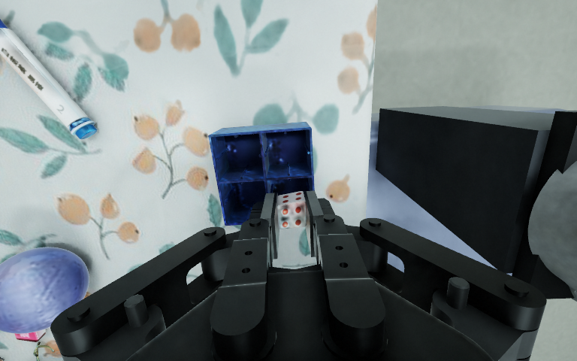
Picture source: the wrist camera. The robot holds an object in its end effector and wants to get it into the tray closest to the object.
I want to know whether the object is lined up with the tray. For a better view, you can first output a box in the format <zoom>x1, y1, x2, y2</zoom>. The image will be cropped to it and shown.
<zoom>240, 150, 340, 250</zoom>
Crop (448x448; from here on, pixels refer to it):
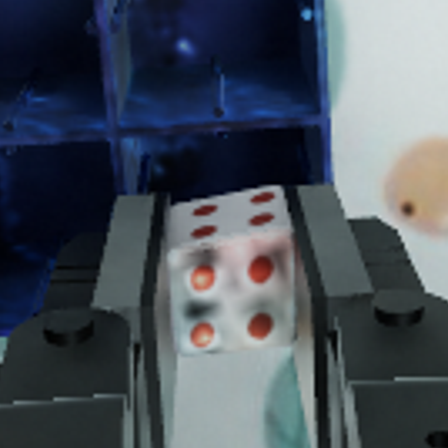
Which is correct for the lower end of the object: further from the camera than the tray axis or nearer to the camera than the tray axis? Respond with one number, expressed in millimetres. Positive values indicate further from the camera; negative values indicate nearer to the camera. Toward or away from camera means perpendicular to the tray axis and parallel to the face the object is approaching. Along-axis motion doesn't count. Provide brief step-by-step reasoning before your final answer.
Leading end at (229, 243), tray at (227, 225)
Gap along the axis ≈ 11.9 mm
Pushed straight in, it lands at (227, 211)
Its miss has a component of 14.2 px nearer to the camera
Scale that way ≈ 6.39 px/mm
Offset = 14.2 / 6.39 = 2.2 mm
So: -2.2
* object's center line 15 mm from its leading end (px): (233, 291)
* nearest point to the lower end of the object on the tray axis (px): (229, 258)
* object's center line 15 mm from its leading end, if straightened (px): (232, 290)
